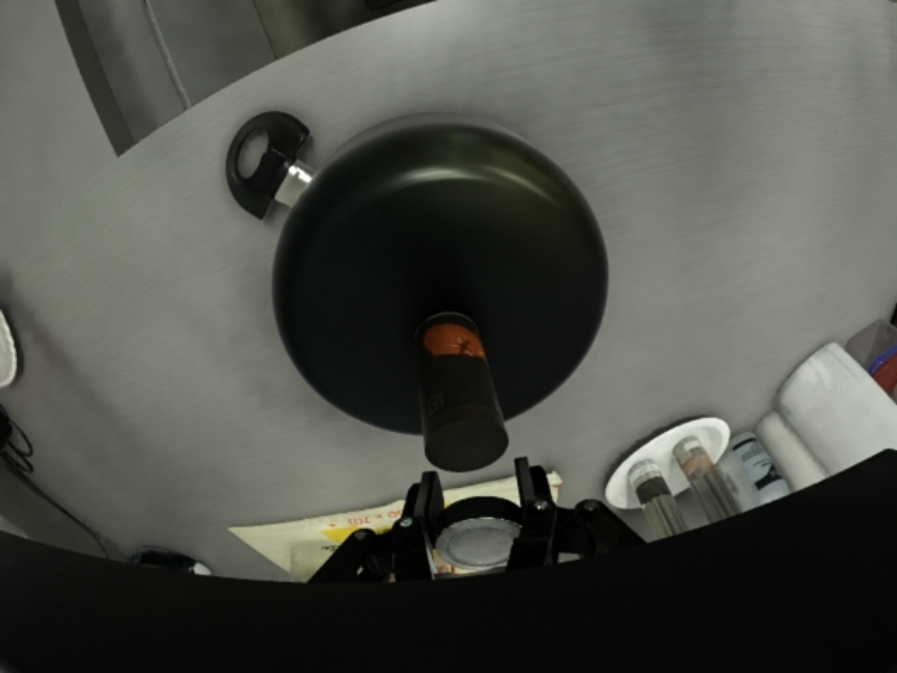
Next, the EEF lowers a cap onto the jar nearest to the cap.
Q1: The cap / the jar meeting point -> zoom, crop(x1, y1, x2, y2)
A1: crop(350, 390, 570, 610)
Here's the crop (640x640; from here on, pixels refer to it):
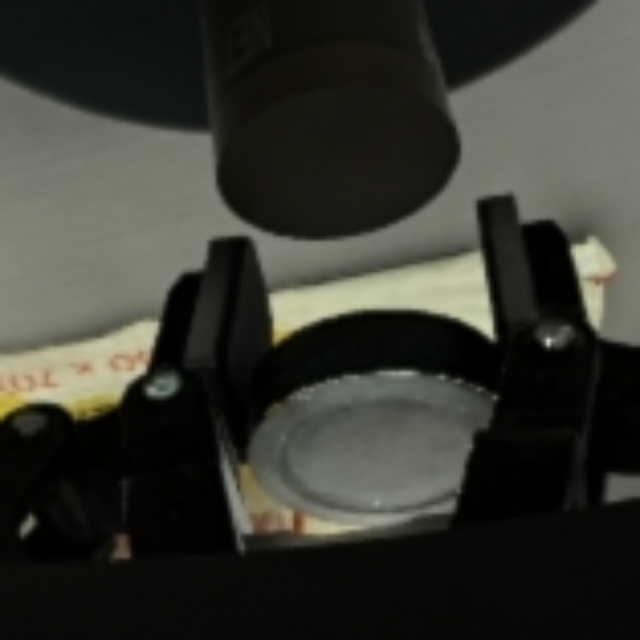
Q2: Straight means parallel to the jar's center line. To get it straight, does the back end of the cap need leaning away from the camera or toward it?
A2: Away from the camera
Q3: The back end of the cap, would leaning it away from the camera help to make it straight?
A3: Yes
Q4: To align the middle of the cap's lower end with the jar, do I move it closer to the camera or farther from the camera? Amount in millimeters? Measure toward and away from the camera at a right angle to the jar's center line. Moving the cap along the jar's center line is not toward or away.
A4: Closer, 14.2 mm
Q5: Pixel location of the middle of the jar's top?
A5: [339, 169]
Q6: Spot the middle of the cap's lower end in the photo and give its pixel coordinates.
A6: [380, 392]
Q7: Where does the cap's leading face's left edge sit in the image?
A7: [250, 404]
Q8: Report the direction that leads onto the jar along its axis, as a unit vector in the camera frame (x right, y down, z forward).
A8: [-0.12, -0.59, 0.80]
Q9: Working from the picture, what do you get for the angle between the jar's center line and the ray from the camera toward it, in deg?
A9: 52°
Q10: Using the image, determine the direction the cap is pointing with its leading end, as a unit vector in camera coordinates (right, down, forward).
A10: [0.01, -0.46, 0.89]
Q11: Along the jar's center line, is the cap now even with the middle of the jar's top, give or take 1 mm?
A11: No
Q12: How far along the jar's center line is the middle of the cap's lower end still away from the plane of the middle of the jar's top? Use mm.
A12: 34.2 mm
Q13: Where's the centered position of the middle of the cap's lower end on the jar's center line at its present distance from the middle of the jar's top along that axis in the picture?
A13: [374, 348]
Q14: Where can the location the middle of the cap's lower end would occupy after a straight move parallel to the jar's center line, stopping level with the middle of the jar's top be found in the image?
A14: [347, 219]
